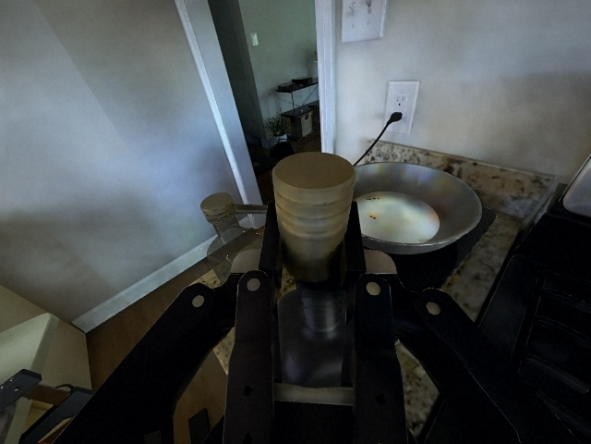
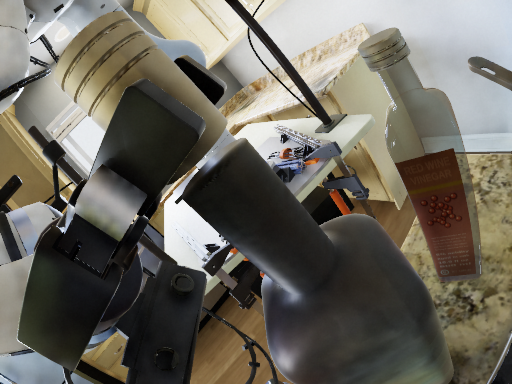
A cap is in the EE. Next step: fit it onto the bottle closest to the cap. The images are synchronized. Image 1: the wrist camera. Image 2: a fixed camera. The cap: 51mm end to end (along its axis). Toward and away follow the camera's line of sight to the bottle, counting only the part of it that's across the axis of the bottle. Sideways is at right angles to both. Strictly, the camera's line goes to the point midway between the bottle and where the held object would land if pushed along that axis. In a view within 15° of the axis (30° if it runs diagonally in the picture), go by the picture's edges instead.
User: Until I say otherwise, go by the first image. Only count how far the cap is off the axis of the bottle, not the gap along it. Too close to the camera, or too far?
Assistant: Too close.
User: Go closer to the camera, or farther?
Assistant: Farther.
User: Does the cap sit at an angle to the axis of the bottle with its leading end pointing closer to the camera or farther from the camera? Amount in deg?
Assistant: 0°
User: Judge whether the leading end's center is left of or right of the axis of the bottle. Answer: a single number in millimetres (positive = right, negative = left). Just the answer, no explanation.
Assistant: -3
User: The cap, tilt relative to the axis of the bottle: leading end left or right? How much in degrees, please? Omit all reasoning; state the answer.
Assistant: left, 5°
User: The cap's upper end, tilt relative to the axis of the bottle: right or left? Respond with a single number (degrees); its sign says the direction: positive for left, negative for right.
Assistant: -5
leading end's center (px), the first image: (311, 257)
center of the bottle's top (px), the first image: (317, 263)
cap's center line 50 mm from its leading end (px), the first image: (313, 170)
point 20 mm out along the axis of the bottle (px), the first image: (315, 237)
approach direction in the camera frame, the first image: [0.12, 0.76, 0.64]
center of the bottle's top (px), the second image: (212, 167)
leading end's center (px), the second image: (194, 151)
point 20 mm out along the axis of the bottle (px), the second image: (171, 122)
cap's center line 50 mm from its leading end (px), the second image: (90, 48)
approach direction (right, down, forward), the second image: [0.62, 0.68, 0.39]
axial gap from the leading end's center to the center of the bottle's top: 8 mm
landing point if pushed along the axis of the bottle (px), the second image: (209, 166)
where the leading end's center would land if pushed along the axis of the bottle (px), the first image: (312, 266)
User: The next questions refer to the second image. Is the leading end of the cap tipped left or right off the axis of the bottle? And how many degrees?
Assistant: right, 3°
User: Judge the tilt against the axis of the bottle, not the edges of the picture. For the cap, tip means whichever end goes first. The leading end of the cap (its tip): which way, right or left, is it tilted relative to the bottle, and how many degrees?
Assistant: Right, 3°
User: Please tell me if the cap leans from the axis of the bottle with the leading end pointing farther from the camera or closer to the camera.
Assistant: farther
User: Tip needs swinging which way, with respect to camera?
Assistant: Toward the camera.
